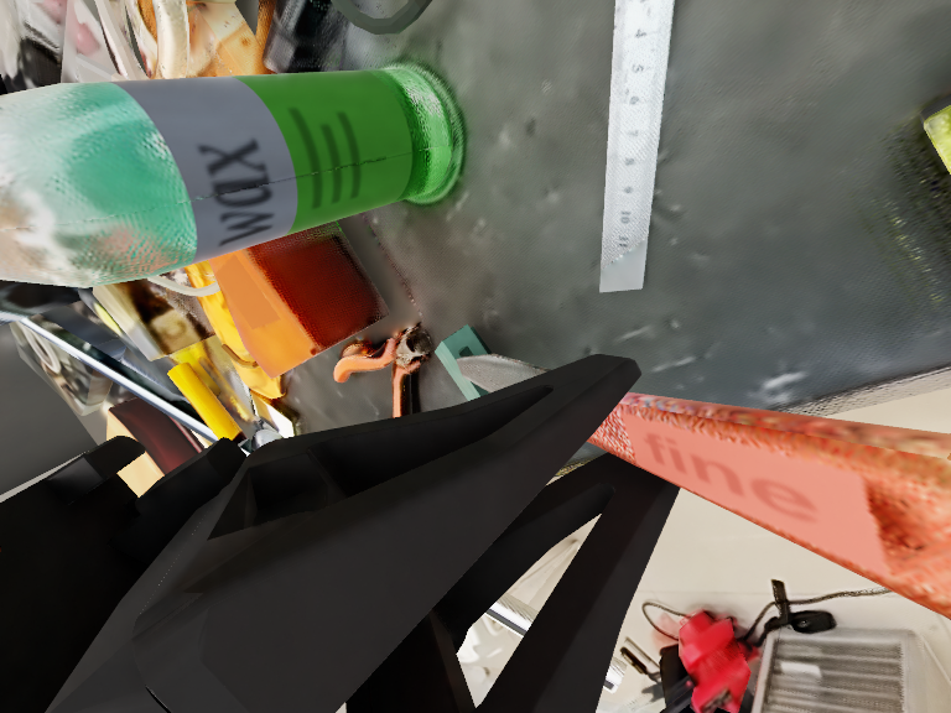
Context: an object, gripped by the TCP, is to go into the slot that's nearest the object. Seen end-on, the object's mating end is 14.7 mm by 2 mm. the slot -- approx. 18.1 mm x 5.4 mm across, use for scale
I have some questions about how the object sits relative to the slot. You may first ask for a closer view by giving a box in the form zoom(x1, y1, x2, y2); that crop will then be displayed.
zoom(400, 320, 530, 450)
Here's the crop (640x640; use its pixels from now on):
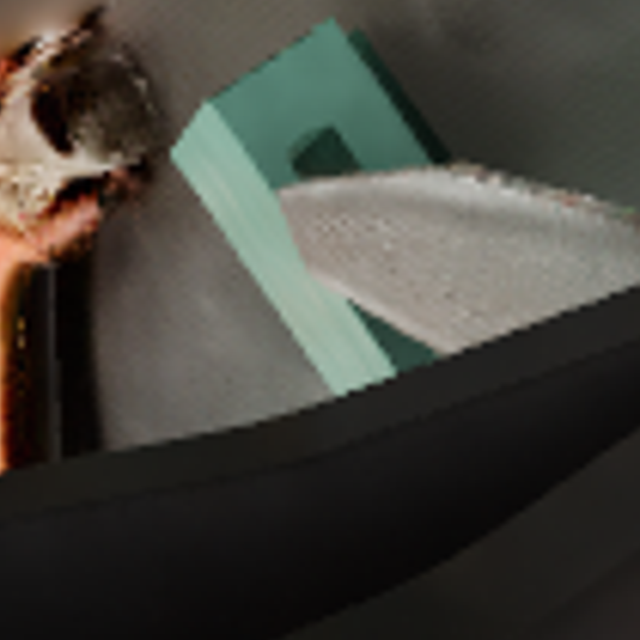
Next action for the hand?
Tilt the object's tail end 8° left and 10° up in the image, pivoting on its leading end. Turn it 10° counterclockwise, as seen from its tail end. Move the object 6.3 mm right and 2.0 mm up in the image. Then guide it straight in.
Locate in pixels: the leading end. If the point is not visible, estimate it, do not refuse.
(298, 229)
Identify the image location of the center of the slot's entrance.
(359, 214)
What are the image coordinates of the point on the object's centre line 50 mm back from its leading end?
(497, 287)
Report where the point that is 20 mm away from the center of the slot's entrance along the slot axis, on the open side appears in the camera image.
(398, 189)
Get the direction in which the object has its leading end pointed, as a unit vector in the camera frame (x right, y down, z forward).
[-0.31, -0.06, 0.95]
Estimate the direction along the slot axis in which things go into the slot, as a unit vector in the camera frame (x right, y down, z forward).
[-0.17, 0.12, 0.98]
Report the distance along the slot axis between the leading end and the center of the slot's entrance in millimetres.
Unclear when looking along the axis: about 0 to 15 mm. A look from the side would settle it.
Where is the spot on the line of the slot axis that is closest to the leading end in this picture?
(367, 209)
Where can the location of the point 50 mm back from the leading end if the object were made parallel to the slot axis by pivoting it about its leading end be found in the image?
(399, 160)
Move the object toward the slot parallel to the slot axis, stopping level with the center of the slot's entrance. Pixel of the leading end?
(291, 234)
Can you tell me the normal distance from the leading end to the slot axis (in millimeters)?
6.7 mm
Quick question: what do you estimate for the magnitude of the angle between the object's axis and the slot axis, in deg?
13°
